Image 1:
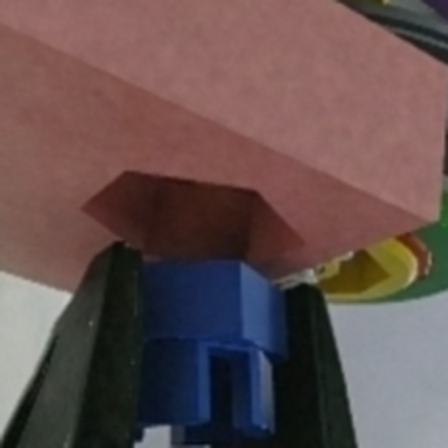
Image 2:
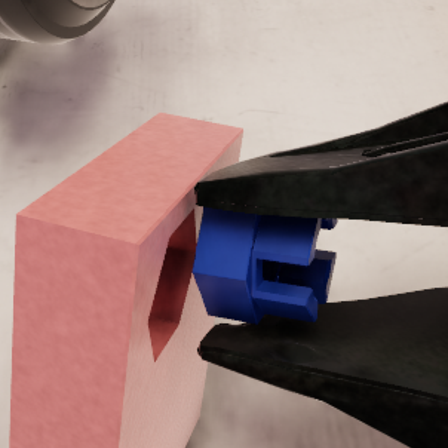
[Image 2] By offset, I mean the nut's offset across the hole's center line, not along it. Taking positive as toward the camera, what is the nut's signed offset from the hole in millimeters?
-7.4 mm
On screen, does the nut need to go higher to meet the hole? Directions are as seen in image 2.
No
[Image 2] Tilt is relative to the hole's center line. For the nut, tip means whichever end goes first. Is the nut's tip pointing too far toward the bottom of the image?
Yes
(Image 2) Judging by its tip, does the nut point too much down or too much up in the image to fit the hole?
down
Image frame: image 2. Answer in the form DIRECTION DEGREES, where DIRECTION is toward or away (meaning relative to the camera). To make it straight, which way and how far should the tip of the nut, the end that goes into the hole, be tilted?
toward 9
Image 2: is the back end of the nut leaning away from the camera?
no
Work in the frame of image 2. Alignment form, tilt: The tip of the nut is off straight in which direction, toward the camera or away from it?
The tip is off straight by 9° away from the camera.
